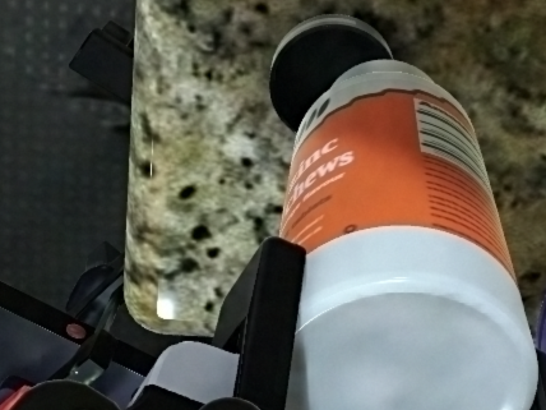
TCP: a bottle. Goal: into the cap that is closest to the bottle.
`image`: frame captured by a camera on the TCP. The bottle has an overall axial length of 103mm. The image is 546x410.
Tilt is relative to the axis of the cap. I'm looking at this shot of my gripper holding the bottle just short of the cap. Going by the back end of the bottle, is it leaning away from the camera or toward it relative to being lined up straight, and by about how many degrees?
Away from the camera, 5°
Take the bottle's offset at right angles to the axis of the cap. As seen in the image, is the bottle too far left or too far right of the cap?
Too far right
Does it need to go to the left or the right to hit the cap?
left
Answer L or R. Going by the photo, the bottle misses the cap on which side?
R
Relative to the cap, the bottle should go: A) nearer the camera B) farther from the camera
A
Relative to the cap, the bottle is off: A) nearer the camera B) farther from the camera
B
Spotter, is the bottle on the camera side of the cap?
No
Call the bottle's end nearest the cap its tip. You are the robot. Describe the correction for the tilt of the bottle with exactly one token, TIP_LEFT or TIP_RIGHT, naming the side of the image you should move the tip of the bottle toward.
TIP_LEFT
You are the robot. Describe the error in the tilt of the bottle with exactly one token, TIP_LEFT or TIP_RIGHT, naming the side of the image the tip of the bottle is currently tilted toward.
TIP_RIGHT
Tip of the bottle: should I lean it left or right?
Left.
